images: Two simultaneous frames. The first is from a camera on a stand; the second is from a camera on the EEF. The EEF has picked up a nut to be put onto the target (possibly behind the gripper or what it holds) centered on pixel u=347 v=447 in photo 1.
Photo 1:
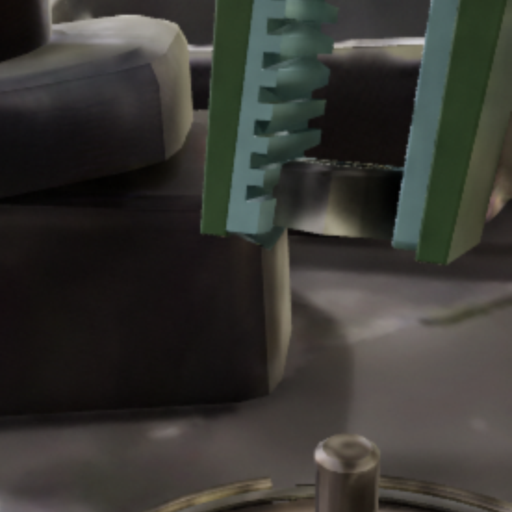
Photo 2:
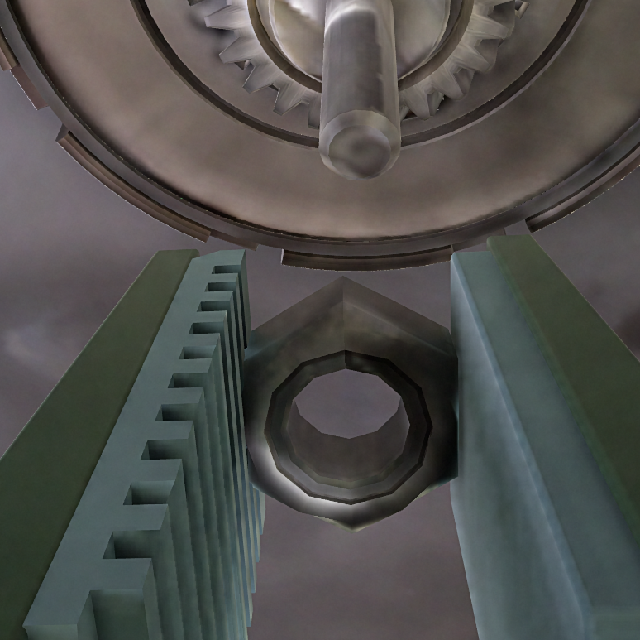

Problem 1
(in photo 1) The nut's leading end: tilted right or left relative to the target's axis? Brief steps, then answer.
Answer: Leading end at [342, 229]
10 mm back along its center line: [354, 151]
If it were straight, that would be at [343, 159]
The difference has a component of 11.2 px right
At about 8.32 px/mm, that's 11.2 / 8.32 = 1.3 mm
Its back end leans asin(1.3 / 10) = 7° that way, so its leading end points left
So: left

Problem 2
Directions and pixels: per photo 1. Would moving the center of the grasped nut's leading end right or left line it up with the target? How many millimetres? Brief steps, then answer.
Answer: Leading end at [342, 229], target at [347, 447]
Gap along the axis ≈ 35.5 mm
Pushed straight on, it lands at [339, 446]
Its miss has a component of 8.0 px left
Scale that way ≈ 7.23 px/mm
Offset = 8.0 / 7.23 = 1.1 mm
So: 1.1 mm right

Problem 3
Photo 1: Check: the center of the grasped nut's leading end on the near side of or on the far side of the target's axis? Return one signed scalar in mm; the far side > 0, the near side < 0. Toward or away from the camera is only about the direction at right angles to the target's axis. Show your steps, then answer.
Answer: Photo 1: leading end at [342, 229], target at [347, 447]
Photo 2: leading end at [347, 387], target at [359, 152]
Let g be the gap along the axis, d the offset away from photo 1's camera, and s the offset to the right in photo 1
s ≈ -1.1 mm
In photo 1 it looks 28.4 mm out along the axis: 0.79 g + 0.61 d = 28.4
In photo 2 it looks 19.3 mm out along the axis: 0.54 g - 0.8 d - 0.24 s = 19.3
Solving: g = 35.7 mm, d = 0.3 mm
So: 0.3

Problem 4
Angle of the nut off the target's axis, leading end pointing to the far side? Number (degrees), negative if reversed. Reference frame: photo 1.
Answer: -23

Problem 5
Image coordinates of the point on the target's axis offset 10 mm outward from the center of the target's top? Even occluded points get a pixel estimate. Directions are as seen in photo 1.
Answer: [348, 391]

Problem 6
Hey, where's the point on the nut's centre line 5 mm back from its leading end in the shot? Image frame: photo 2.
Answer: [347, 411]

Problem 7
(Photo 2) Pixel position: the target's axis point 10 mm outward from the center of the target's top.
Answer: [360, 206]

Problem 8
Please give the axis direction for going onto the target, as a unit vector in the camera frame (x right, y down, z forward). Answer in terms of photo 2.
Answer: [0.05, -0.68, 0.73]

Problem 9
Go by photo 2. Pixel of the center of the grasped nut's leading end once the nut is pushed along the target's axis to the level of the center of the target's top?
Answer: [349, 152]
